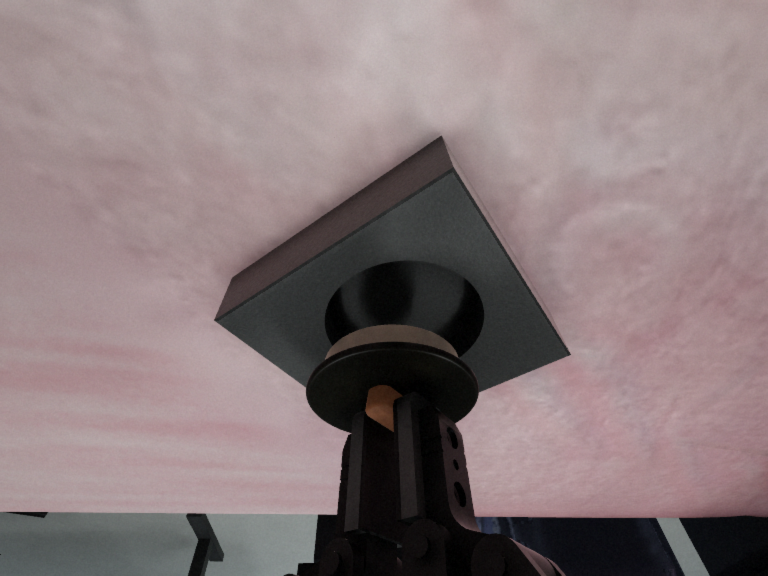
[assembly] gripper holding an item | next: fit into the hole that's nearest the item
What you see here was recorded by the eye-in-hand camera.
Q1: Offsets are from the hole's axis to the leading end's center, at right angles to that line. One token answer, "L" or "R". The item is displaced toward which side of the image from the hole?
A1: L
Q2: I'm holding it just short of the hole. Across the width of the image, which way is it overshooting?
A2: To the left.
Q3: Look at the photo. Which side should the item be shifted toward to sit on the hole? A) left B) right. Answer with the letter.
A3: B
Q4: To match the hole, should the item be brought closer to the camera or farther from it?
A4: Closer
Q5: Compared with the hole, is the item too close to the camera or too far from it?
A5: Too far
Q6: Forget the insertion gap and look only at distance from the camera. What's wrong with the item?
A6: Too far from the camera.
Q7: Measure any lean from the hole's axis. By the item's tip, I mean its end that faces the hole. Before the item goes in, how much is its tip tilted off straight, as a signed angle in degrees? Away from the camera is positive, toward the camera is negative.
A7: -5°
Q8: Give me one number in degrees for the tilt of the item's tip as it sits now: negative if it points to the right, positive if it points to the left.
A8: -2°
